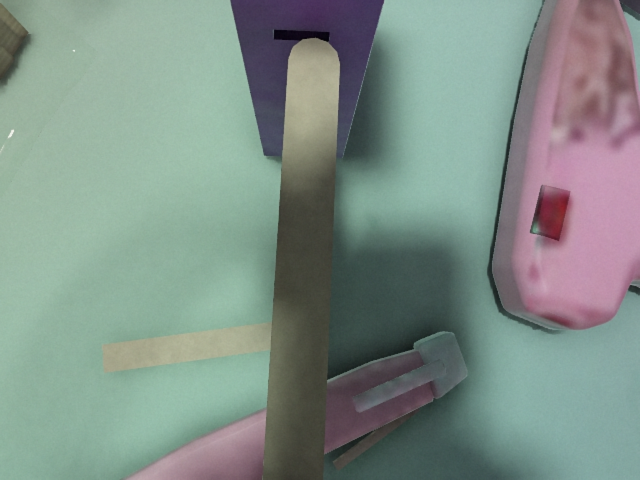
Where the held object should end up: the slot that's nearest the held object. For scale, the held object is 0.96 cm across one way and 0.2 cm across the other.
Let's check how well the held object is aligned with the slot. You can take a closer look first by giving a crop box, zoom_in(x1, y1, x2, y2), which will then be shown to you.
zoom_in(200, 0, 430, 230)
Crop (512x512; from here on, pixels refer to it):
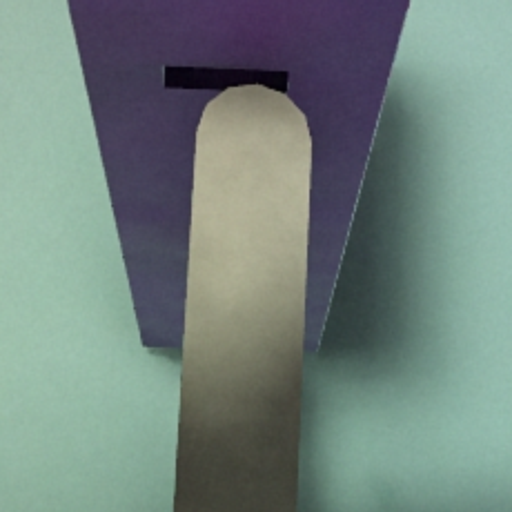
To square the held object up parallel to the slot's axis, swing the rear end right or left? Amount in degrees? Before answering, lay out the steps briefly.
Leading end at (255, 90)
30 mm back along its center line: (238, 432)
If it were straight, that would be at (247, 433)
The difference has a component of 8.9 px left
At about 12.49 px/mm, that's 8.9 / 12.49 = 0.7 mm
Its rear end leans asin(0.7 / 30) = 1° that way, so its leading end points right
Answer: Right, 1°
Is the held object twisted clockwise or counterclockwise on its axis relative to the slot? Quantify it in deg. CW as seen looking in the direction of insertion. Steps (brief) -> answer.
Across its leading end, its midline runs from (217, 86) to (293, 95)
Matched to the slot, that would run from (217, 88) to (294, 93)
So it's rolled about 5° clockwise
Answer: Clockwise, 5°
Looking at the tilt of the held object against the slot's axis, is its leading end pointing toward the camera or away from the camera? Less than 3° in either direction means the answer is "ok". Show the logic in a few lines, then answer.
Leading end at (255, 90)
30 mm back along its center line: (238, 432)
If it were straight, that would be at (247, 433)
The difference has a component of 1.1 px toward the camera
At about 3.24 px/mm, that's 1.1 / 3.24 = 0.3 mm
Its rear end leans asin(0.3 / 30) = 1° that way, so its leading end points away from the camera
Answer: ok
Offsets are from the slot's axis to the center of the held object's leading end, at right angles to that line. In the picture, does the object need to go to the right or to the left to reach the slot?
It needs to go to the left.
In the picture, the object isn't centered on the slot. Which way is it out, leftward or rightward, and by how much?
Rightward, 2.6 mm
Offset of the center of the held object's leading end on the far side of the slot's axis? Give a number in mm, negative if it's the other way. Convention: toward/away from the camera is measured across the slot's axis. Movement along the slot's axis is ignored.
-2.0
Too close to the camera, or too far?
Too close.
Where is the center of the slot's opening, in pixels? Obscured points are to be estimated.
(225, 79)
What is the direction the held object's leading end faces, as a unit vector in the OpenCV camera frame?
[0.04, -0.98, 0.18]
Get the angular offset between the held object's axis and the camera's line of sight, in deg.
57°
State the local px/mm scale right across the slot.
11.5
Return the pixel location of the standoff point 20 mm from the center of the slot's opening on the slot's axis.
(218, 297)
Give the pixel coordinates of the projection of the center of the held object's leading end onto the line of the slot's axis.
(224, 102)
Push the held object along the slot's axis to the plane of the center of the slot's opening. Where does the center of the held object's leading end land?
(256, 67)
